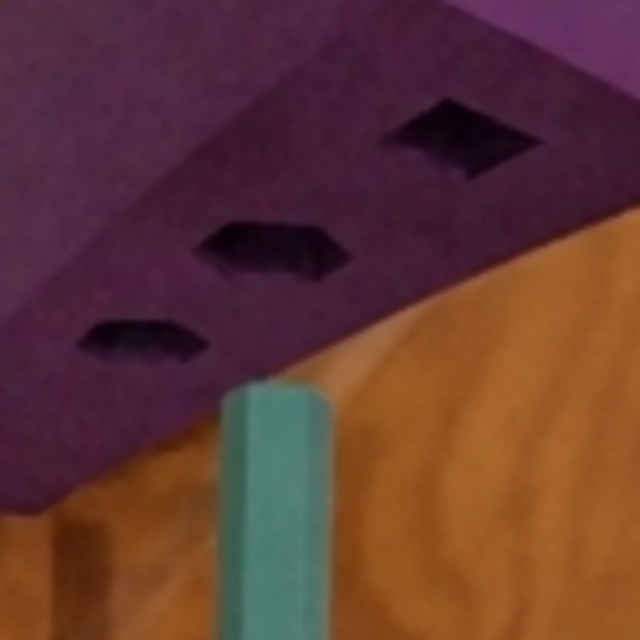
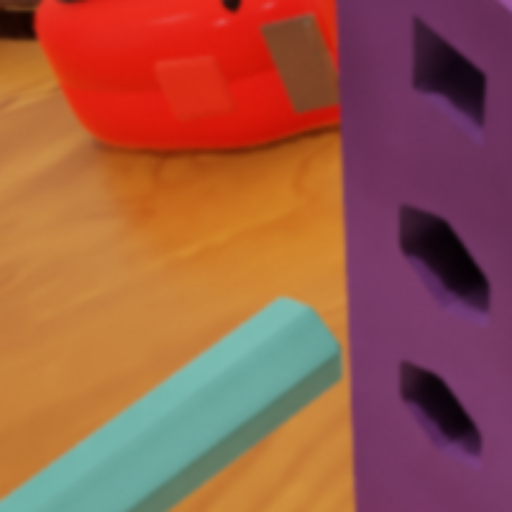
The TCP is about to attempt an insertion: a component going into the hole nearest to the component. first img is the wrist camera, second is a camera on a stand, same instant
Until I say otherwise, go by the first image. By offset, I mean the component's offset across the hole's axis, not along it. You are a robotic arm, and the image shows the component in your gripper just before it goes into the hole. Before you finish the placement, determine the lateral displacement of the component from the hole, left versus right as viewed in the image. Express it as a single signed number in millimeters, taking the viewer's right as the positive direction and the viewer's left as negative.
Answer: +0.8 mm
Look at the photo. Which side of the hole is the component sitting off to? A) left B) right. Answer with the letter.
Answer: B
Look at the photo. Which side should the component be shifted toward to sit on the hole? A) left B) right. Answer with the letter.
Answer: A
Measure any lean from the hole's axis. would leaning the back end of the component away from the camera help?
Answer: no
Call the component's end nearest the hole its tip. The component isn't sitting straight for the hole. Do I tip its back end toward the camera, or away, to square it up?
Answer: Toward
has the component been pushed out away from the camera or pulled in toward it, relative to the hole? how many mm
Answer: pulled in toward the camera, 2.1 mm
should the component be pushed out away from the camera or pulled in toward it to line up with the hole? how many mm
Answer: pushed out away from the camera, 2.1 mm
